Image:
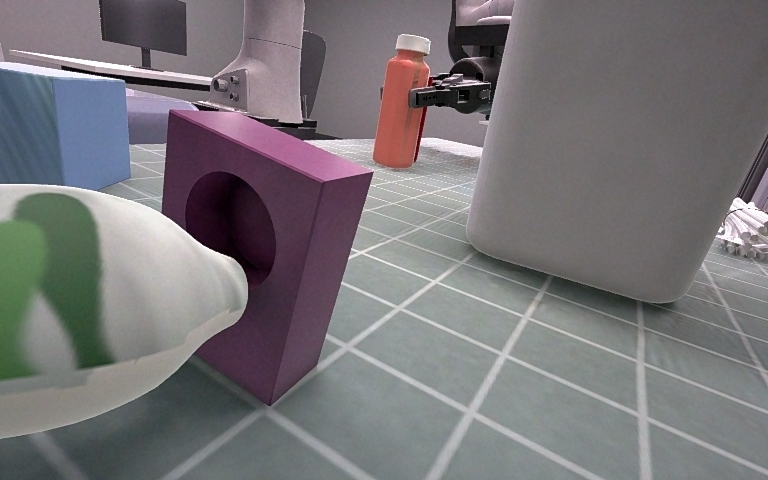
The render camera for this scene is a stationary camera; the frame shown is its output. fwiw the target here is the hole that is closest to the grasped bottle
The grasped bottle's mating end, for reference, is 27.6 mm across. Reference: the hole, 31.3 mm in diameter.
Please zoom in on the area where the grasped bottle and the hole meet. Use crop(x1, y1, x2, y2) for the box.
crop(0, 30, 450, 480)
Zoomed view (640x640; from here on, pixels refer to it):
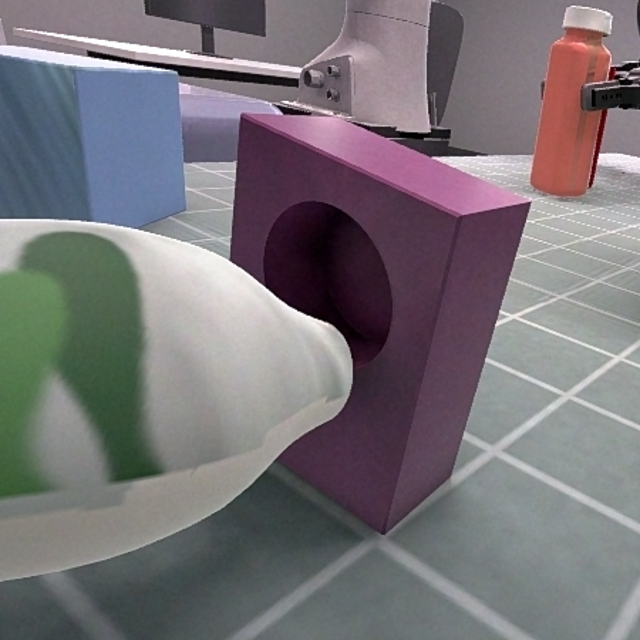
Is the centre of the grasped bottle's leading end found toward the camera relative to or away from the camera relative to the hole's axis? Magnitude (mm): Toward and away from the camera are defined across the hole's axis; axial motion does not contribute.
0.6 mm toward
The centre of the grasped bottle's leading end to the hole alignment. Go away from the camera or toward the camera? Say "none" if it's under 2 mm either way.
none
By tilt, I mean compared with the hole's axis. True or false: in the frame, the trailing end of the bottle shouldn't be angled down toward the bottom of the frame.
False
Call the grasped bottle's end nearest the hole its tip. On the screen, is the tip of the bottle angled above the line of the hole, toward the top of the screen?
No
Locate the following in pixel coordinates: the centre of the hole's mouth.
(324, 288)
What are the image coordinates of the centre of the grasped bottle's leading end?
(320, 371)
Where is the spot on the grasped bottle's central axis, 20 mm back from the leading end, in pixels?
(201, 380)
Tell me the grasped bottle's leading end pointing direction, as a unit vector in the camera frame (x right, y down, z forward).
[0.48, 0.05, 0.88]
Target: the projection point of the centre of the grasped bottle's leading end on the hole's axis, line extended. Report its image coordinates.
(288, 299)
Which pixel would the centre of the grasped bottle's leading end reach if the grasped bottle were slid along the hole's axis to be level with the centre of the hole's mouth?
(353, 356)
